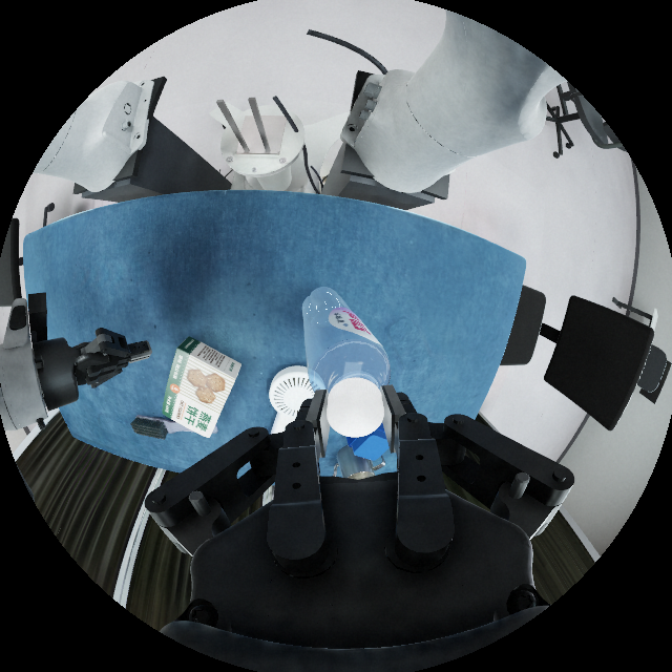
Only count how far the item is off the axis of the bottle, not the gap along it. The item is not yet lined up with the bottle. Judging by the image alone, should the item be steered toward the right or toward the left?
Toward the right
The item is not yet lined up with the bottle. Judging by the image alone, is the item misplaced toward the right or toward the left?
Toward the left
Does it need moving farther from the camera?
Yes.
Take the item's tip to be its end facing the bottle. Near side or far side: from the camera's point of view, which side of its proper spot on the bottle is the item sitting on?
Near side
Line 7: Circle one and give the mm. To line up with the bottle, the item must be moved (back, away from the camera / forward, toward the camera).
Back, away from the camera, 5.0 mm
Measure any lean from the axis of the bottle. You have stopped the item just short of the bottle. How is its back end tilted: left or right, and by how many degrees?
Left, 9°
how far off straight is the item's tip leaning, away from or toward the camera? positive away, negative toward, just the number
+9°
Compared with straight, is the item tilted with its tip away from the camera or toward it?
It's tilted with its tip away from the camera.
